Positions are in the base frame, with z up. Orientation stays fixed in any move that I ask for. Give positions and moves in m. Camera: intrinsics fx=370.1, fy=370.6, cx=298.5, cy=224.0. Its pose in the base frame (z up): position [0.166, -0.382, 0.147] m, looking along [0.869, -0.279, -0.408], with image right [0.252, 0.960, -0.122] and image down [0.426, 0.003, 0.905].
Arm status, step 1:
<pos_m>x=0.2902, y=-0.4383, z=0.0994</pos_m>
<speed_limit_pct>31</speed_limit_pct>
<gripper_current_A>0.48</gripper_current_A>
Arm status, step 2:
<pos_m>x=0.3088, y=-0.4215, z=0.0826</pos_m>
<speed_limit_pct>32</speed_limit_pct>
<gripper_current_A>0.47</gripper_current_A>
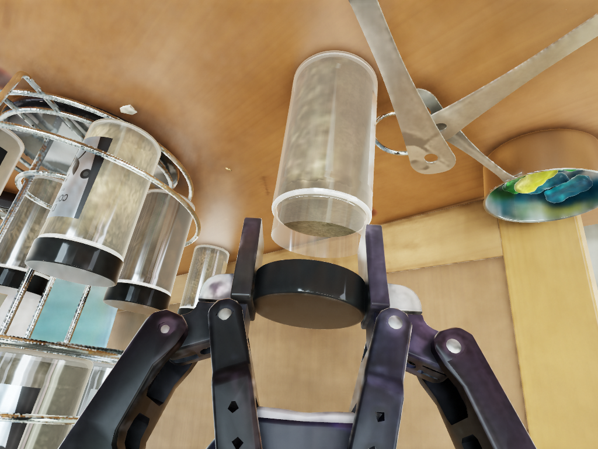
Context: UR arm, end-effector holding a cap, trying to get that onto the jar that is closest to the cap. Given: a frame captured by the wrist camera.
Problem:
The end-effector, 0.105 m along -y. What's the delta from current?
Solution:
x=0.0000, y=-0.1050, z=0.0000
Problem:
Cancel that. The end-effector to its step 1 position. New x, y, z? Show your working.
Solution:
Now at x=0.3088, y=-0.4215, z=0.0826
Move by x=-0.0186, y=-0.0168, z=0.0168
x: 0.3088 - 0.0186 = 0.2902
y: -0.4215 - 0.0168 = -0.4383
z: 0.0826 + 0.0168 = 0.0994
Answer: x=0.2902, y=-0.4383, z=0.0994
